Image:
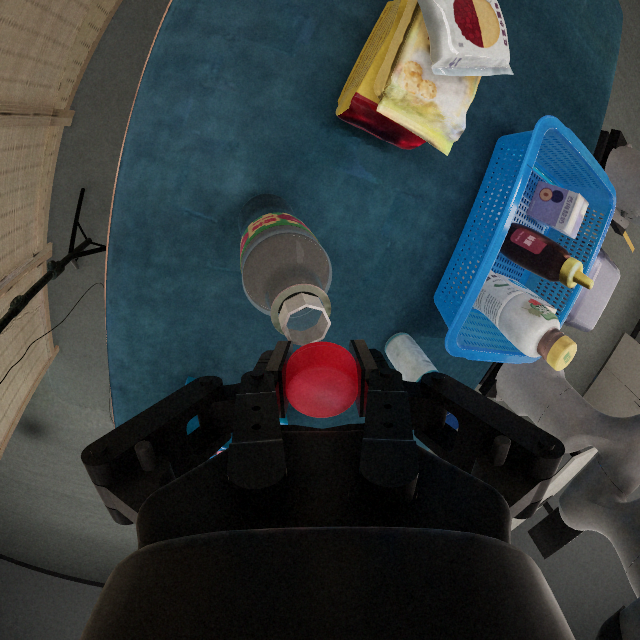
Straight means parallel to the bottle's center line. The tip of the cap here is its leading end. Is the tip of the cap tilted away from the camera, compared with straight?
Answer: Yes
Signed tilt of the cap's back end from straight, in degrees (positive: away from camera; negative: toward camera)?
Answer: -7°
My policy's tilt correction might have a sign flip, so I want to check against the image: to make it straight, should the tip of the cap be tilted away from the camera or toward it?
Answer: The tip should be tilted toward the camera.
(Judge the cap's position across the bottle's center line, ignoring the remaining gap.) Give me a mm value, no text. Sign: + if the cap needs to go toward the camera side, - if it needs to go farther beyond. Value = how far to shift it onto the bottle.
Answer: 4.7
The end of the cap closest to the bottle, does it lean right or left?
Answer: It leans right.
